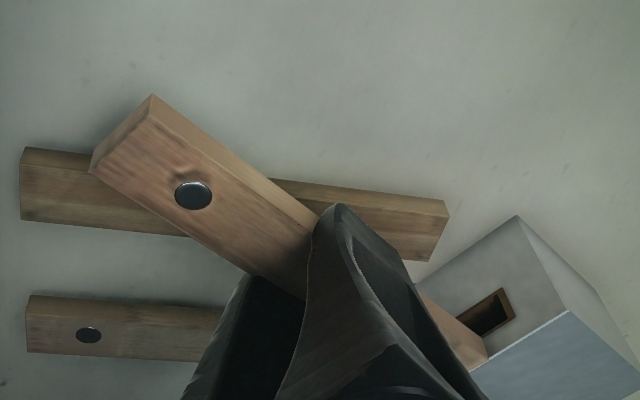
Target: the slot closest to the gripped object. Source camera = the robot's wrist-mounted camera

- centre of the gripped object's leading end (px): (458, 364)
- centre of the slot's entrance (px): (472, 324)
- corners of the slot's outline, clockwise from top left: (440, 330), (497, 293), (508, 318), (448, 356)
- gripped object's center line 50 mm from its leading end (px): (332, 279)
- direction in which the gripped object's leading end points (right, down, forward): [0.68, 0.51, 0.53]

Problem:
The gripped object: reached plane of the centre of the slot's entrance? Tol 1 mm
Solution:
yes
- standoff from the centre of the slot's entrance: 0.0007 m
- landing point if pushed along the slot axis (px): (459, 365)
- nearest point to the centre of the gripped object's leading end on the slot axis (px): (471, 323)

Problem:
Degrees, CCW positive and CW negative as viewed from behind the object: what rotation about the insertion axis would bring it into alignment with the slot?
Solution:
3°

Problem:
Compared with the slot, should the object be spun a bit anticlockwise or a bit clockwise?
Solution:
anticlockwise

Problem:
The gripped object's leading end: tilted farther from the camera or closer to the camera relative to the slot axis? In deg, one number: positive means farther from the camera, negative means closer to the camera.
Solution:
0

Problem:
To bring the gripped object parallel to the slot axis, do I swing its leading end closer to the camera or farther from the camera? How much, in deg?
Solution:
0 degrees

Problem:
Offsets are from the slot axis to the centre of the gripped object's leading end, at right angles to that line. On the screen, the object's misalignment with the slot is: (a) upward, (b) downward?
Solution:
(b) downward

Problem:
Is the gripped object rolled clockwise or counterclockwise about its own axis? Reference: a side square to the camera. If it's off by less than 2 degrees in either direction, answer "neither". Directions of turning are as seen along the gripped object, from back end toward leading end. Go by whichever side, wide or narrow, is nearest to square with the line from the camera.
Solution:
clockwise

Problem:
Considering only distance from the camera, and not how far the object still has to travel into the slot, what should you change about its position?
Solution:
Move it farther from the camera

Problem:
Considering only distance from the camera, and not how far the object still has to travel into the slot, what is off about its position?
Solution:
It is too close to the camera
